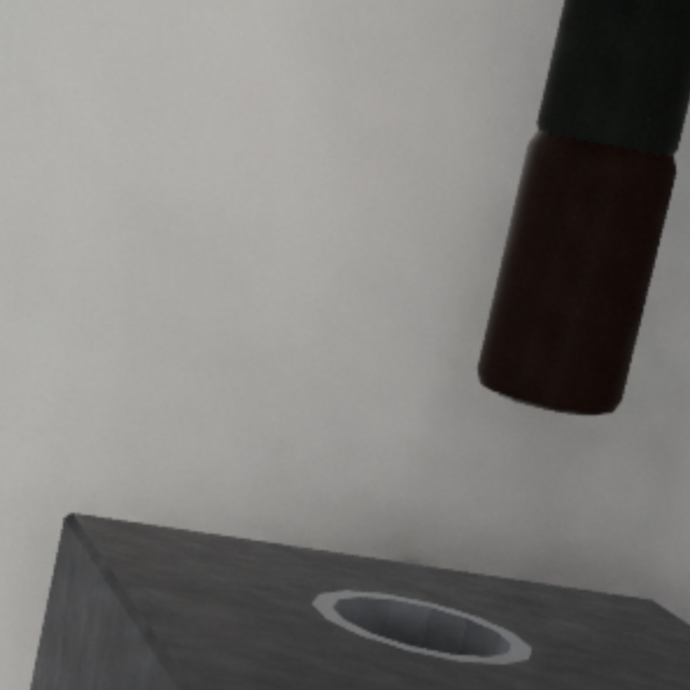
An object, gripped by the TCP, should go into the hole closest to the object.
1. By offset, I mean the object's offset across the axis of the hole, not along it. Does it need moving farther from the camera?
No.

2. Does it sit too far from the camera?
Yes.

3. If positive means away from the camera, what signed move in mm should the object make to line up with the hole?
-8.5 mm

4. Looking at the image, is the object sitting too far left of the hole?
No

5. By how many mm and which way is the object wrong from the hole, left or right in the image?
5.1 mm right

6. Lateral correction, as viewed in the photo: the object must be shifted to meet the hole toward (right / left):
Left
